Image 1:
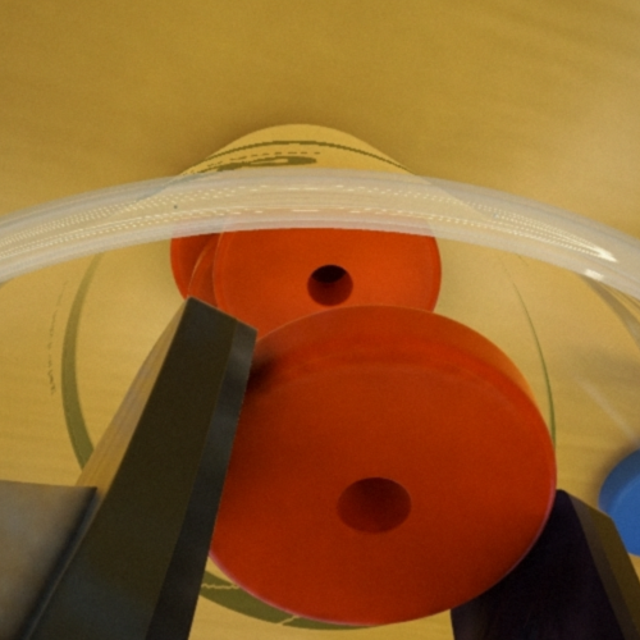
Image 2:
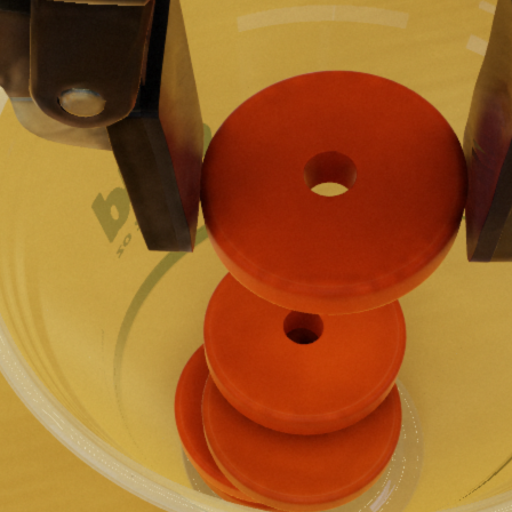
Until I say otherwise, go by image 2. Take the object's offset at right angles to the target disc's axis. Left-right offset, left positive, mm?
-2.0 mm

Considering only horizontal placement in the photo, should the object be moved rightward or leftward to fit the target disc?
It should be moved leftward.

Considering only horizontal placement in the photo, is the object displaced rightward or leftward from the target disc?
It's displaced rightward.

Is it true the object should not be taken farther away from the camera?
Yes

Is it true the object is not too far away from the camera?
No

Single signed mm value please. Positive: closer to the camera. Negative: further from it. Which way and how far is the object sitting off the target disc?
-1.5

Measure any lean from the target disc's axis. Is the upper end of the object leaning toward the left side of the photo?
Yes

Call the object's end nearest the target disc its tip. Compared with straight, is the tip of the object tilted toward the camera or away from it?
The tip is tilted 2.5° away from the camera.

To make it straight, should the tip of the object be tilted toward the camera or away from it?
The tip should be tilted 2.5° toward the camera.

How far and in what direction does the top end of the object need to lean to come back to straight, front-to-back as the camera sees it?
2.5° away from the camera
